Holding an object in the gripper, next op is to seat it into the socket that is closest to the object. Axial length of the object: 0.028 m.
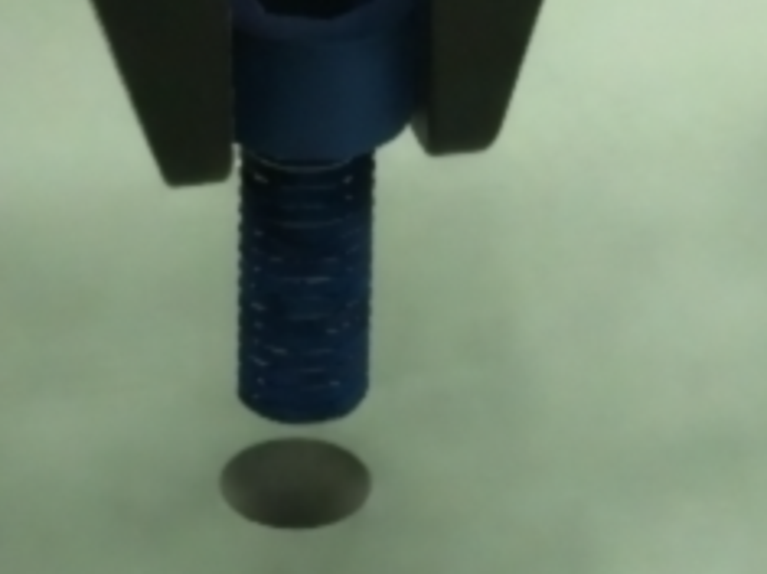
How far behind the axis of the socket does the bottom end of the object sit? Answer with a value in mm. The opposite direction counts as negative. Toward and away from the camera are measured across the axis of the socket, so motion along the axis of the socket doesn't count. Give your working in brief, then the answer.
Leading end at (302, 392), socket at (295, 482)
Gap along the axis ≈ 4.1 mm
Pushed straight in, it lands at (302, 448)
Its miss has a component of 33.8 px away from the viewer
Scale that way ≈ 9.98 px/mm
Offset = 33.8 / 9.98 = 3.4 mm
Final answer: 3.4
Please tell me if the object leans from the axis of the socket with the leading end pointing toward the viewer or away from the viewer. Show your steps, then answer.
If it were straight, the object would be seen about 54° from end-on
It's seen about 56° from end-on
Its top leans 56 - 54 = 2° away from the viewer, so its leading end points toward the viewer
Final answer: Toward
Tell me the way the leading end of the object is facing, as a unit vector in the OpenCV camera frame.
[-0.07, 0.78, 0.62]
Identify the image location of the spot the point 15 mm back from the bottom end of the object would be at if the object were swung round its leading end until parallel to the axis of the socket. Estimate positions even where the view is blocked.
(303, 185)
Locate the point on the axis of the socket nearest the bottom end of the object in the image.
(295, 426)
